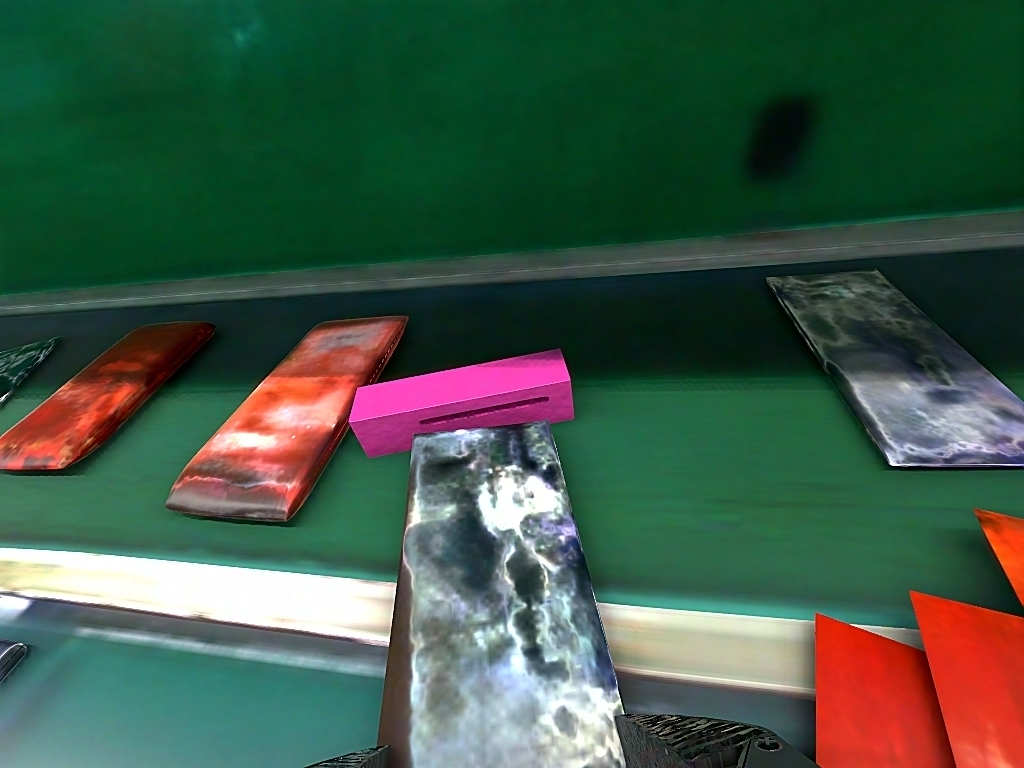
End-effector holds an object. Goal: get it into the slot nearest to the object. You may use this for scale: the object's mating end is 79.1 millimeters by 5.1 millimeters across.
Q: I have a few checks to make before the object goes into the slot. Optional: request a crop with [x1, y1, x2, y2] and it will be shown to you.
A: [290, 248, 810, 768]
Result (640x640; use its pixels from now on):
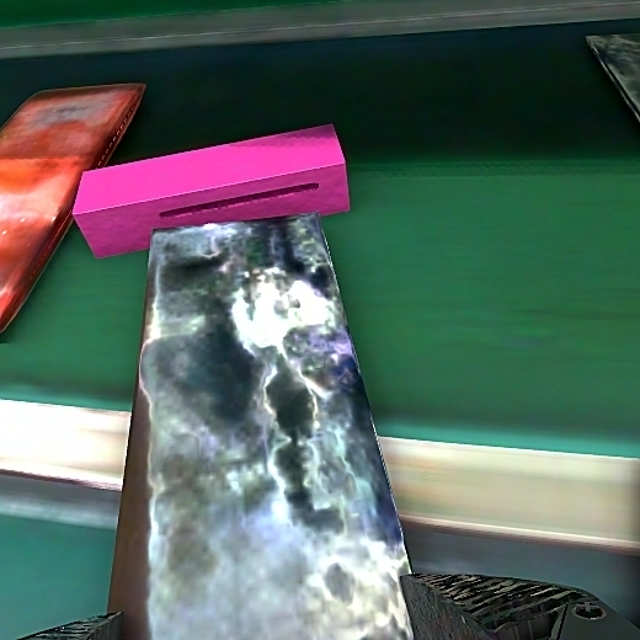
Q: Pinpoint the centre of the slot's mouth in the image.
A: (238, 201)
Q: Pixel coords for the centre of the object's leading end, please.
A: (235, 220)
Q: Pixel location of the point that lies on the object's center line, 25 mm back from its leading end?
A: (238, 258)
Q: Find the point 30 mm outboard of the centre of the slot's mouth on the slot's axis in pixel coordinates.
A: (242, 246)
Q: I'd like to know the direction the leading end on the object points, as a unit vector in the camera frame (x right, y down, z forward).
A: [-0.10, -0.58, 0.81]
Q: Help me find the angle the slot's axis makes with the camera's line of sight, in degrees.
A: 42
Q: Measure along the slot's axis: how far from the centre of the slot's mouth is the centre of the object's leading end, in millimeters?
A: 11.6 mm
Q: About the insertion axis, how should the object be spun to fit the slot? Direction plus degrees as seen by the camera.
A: CCW 7°
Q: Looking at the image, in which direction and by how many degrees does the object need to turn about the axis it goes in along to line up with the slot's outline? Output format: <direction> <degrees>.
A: counterclockwise 7
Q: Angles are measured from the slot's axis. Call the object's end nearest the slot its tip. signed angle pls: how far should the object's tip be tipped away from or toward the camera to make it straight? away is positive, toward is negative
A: -3°
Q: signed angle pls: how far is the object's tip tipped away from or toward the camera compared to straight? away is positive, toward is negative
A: +3°
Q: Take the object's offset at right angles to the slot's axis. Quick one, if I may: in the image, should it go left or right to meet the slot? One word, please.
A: right
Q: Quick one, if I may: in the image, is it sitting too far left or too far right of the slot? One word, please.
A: left
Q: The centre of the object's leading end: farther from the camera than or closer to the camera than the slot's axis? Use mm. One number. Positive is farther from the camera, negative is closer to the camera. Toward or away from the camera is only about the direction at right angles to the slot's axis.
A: 1.9
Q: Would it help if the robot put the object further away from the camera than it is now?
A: No
